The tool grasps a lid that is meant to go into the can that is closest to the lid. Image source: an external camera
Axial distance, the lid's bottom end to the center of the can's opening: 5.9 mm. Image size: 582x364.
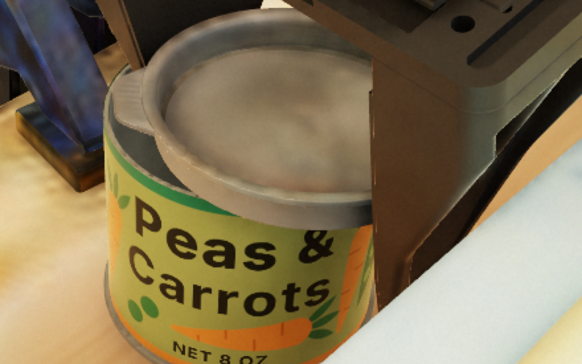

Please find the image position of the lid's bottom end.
(299, 132)

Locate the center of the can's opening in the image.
(249, 108)

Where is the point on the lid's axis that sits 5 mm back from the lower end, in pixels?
(302, 112)

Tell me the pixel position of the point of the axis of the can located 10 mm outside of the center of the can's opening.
(251, 70)

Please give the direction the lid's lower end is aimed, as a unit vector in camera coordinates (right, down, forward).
[-0.03, 0.80, 0.60]

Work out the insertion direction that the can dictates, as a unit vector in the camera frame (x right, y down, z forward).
[0.00, 0.79, 0.61]

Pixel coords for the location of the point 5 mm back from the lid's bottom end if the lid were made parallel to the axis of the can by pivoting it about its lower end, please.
(301, 112)

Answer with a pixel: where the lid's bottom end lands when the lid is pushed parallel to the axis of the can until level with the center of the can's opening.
(297, 154)

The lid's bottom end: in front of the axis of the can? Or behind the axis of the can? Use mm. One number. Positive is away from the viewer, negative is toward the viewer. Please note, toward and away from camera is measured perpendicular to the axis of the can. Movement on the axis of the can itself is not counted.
-14.7

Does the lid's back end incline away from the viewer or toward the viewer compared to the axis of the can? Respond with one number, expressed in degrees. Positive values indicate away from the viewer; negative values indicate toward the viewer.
+1

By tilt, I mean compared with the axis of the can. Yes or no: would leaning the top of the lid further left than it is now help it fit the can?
yes
